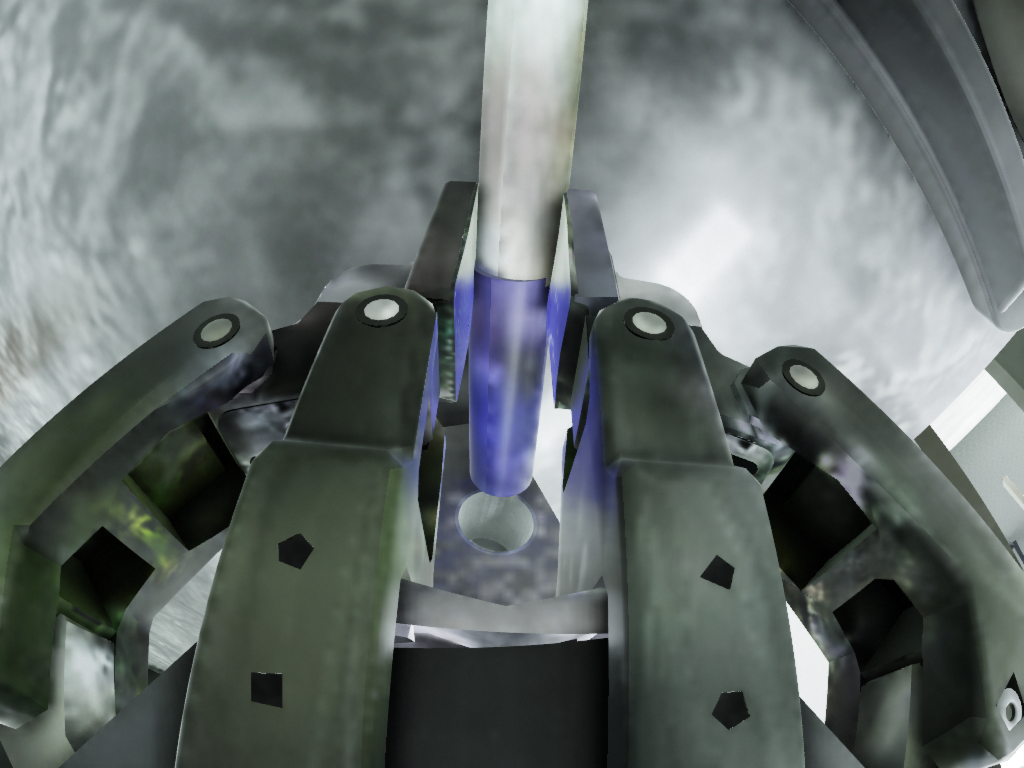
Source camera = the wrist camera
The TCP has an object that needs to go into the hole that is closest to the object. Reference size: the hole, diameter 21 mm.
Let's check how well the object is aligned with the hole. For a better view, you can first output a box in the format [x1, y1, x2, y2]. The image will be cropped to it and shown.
[330, 220, 710, 600]
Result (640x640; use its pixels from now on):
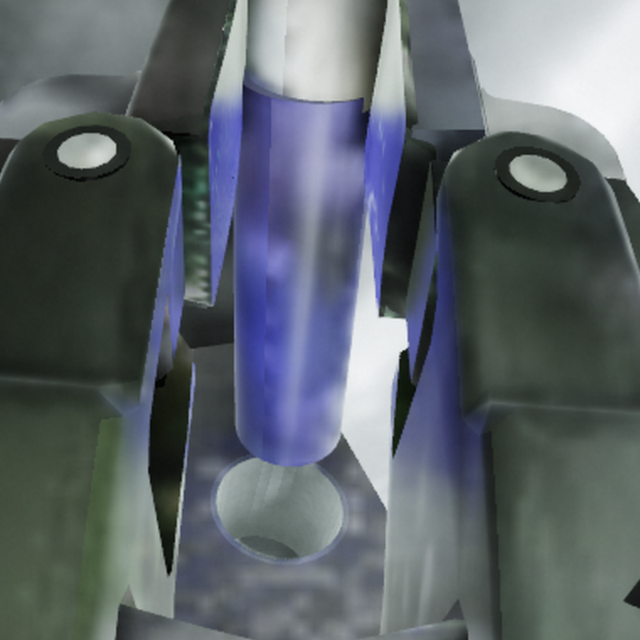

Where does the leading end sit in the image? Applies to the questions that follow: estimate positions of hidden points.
(288, 426)

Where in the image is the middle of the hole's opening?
(280, 505)

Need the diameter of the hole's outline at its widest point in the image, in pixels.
128 px

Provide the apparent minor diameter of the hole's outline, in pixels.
101 px

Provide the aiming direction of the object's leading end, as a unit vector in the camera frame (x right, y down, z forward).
[-0.03, 0.78, 0.62]

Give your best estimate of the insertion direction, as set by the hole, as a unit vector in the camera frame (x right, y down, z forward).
[-0.19, 0.78, 0.59]

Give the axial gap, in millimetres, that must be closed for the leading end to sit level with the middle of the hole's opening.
7.3 mm

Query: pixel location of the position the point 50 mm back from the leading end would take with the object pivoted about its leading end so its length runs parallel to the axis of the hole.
(358, 166)

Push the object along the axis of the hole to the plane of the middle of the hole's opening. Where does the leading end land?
(281, 453)

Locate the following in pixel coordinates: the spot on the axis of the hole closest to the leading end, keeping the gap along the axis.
(288, 478)

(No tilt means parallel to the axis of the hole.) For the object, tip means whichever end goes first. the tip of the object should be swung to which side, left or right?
left

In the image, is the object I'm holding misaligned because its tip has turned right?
Yes

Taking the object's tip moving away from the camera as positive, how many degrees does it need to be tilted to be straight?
-3°

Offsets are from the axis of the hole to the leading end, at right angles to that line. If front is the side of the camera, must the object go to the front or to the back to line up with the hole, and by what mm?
To the front, 10.8 mm.

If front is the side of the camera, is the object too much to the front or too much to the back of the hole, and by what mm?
Too much to the back, 10.8 mm.
